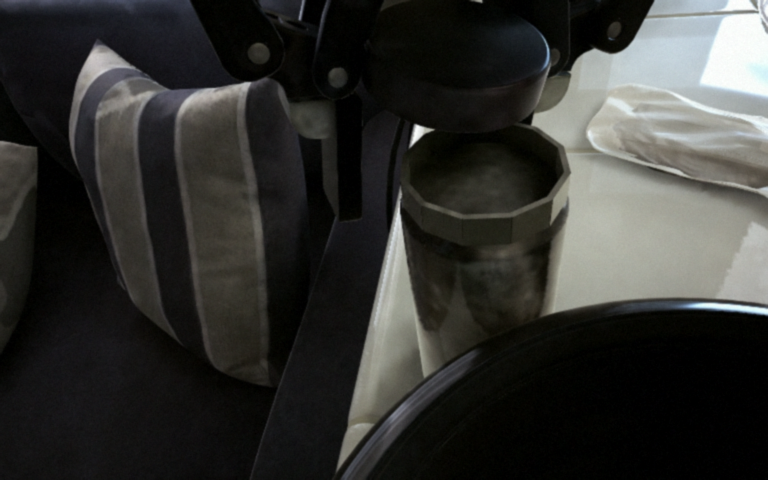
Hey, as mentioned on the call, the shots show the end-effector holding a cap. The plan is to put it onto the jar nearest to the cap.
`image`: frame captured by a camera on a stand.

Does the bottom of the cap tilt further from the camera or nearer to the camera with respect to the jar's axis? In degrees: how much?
further, 3°

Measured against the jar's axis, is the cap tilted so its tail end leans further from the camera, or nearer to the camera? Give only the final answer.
nearer

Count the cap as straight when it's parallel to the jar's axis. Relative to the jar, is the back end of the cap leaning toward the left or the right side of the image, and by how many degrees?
Toward the right side, 11 degrees

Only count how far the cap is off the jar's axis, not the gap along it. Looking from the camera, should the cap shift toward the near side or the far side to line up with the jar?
Near side

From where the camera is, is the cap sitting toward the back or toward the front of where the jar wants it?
back

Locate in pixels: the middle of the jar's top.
(482, 163)

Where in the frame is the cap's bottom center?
(450, 79)

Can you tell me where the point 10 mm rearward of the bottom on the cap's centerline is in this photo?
(457, 41)

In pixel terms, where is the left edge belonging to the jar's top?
(399, 167)

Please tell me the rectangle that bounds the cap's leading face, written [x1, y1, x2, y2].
[361, 35, 539, 134]

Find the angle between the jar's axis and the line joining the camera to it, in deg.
54°

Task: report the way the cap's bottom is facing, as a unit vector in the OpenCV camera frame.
[-0.07, 0.67, 0.74]

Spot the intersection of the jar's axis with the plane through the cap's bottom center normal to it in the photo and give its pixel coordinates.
(482, 127)

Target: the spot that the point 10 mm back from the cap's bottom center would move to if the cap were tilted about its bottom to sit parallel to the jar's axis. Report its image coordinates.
(448, 40)

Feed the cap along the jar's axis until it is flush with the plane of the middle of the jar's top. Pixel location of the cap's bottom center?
(451, 113)
